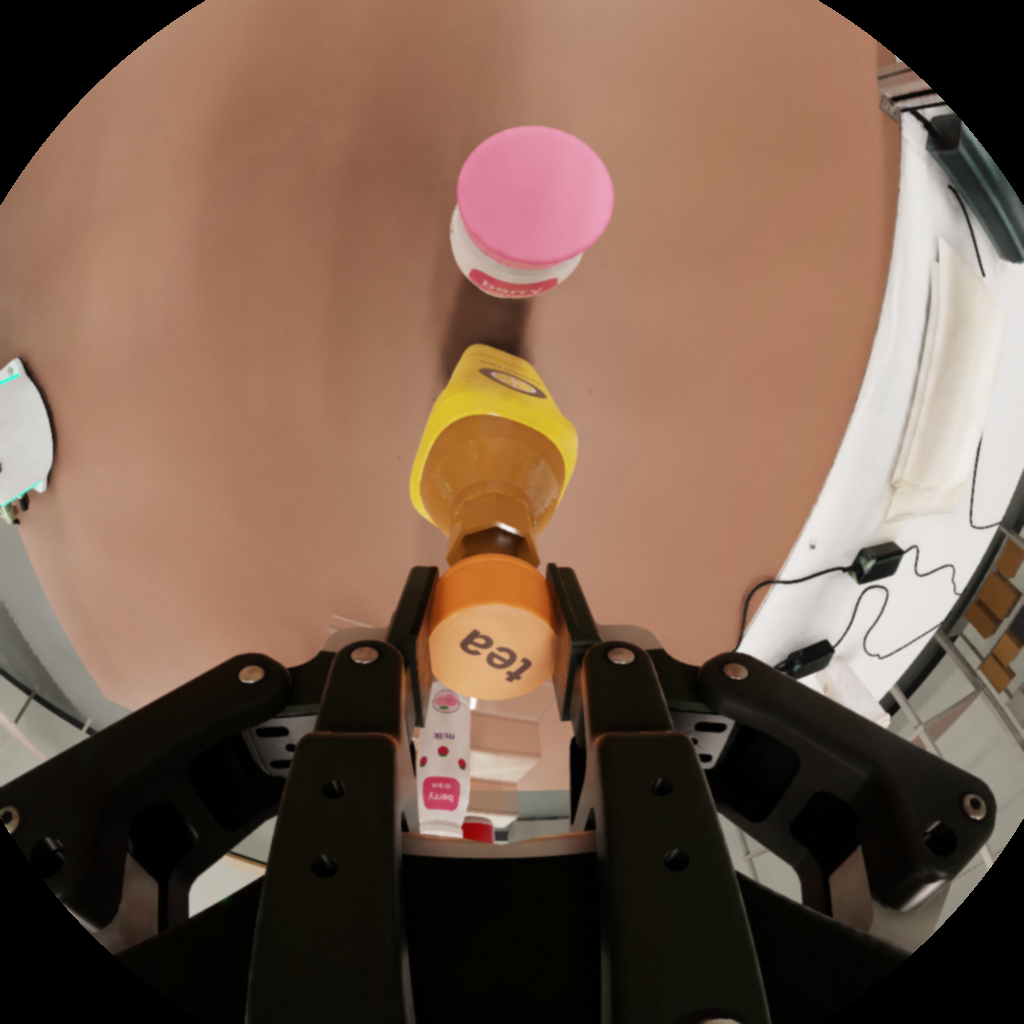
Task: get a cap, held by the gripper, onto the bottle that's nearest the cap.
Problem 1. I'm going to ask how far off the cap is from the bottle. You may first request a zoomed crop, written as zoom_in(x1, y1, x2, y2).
zoom_in(340, 470, 580, 710)
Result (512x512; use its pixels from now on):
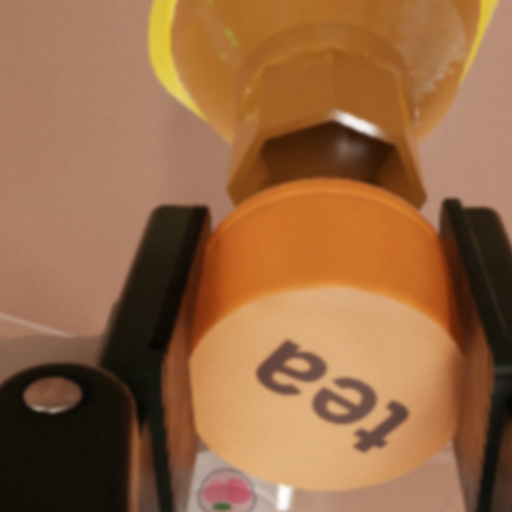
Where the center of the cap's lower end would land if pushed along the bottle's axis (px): (323, 230)
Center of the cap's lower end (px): (324, 282)
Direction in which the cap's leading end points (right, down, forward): [-0.05, -0.41, 0.91]
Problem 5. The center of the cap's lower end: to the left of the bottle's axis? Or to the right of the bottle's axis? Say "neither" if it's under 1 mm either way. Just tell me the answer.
neither
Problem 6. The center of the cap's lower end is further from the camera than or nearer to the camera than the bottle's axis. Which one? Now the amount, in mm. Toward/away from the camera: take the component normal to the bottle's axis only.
Further, 5.8 mm
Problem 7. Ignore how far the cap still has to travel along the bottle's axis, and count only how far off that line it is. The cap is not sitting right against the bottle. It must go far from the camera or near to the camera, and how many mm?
Near to the camera, by 5.8 mm.
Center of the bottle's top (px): (327, 195)
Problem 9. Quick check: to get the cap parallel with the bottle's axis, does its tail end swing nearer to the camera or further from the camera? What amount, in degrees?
Further, 5°
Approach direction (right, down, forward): [-0.05, -0.50, 0.87]
